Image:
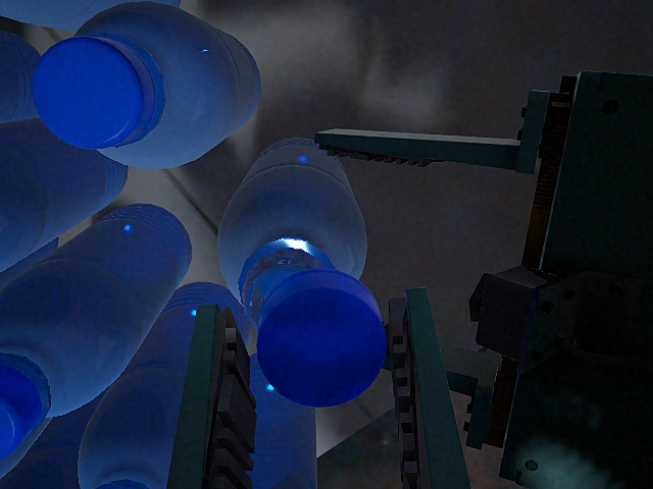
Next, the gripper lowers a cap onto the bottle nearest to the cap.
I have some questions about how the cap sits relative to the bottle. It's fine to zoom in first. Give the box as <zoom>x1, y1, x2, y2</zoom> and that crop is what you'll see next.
<zoom>190, 150, 420, 380</zoom>
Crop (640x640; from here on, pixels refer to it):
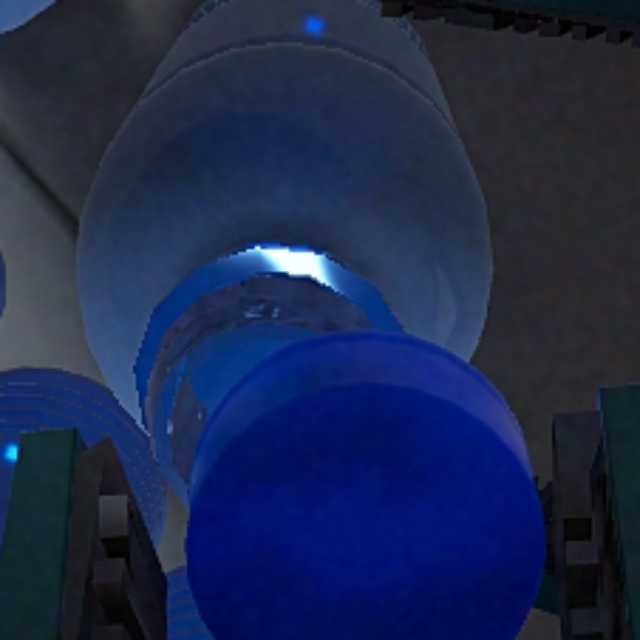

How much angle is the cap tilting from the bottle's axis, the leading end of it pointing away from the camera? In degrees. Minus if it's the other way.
0

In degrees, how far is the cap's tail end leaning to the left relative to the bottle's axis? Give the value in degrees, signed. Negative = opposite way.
-1

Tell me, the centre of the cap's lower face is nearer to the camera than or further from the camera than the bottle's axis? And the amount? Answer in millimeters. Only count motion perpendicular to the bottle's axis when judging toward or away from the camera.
nearer, 6.5 mm
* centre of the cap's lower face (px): (361, 491)
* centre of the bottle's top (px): (270, 433)
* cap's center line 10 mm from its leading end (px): (365, 542)
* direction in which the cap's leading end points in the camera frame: [-0.04, -0.28, 0.96]
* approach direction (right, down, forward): [-0.03, -0.27, 0.96]

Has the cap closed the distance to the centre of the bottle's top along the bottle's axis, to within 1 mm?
no
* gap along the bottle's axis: 28.5 mm
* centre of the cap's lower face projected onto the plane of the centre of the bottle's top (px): (356, 376)
